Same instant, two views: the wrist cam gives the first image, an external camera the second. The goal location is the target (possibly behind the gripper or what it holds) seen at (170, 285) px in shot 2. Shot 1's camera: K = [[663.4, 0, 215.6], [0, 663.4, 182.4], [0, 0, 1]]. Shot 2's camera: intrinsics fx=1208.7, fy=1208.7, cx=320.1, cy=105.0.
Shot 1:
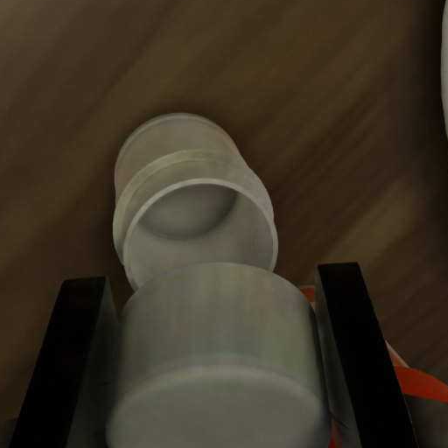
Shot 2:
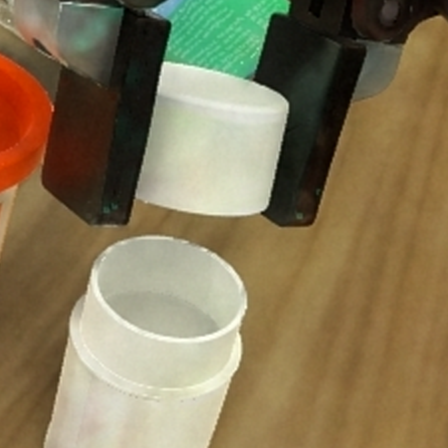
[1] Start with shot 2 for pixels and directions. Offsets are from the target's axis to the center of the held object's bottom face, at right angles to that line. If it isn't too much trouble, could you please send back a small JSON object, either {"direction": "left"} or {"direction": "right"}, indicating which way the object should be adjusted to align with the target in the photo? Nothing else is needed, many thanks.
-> {"direction": "right"}

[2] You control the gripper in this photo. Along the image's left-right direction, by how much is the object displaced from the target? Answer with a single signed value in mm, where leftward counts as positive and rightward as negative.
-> +2.7 mm

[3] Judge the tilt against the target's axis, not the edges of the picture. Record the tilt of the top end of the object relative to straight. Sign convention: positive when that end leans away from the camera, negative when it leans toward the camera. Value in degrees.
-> 19.9°

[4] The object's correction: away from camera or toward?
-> Toward the camera.

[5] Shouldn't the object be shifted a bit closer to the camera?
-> Yes
